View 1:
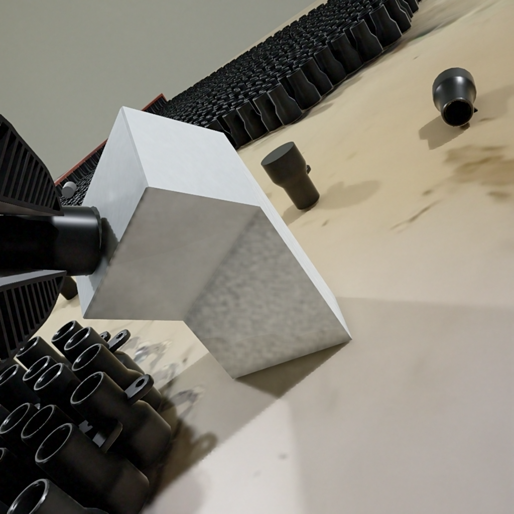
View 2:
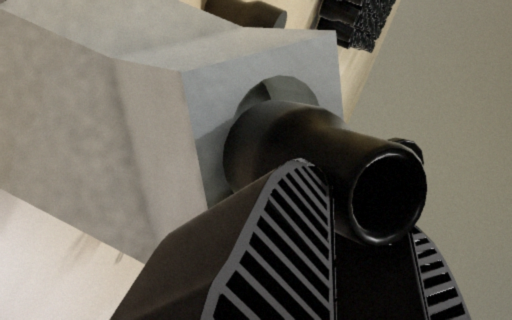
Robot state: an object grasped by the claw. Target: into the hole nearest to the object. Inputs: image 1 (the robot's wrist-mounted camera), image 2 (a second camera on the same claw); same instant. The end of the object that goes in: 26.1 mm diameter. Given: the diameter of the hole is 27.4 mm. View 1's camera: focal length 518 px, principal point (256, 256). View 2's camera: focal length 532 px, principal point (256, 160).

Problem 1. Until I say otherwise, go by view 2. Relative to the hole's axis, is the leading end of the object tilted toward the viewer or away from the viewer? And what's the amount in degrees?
away, 7 degrees
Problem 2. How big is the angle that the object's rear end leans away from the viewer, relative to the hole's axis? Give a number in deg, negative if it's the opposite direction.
-7
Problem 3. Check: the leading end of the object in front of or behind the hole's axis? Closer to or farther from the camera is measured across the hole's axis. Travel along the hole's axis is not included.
in front
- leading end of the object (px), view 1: (87, 240)
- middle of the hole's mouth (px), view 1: (89, 241)
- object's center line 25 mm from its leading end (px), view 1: (16, 242)
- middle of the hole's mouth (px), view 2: (278, 132)
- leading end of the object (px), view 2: (273, 154)
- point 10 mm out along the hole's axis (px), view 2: (304, 140)
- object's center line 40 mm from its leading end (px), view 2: (384, 195)
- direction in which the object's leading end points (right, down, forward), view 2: [-0.45, -0.18, 0.87]
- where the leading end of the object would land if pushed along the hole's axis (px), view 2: (267, 152)
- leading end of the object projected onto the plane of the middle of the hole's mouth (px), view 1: (93, 241)
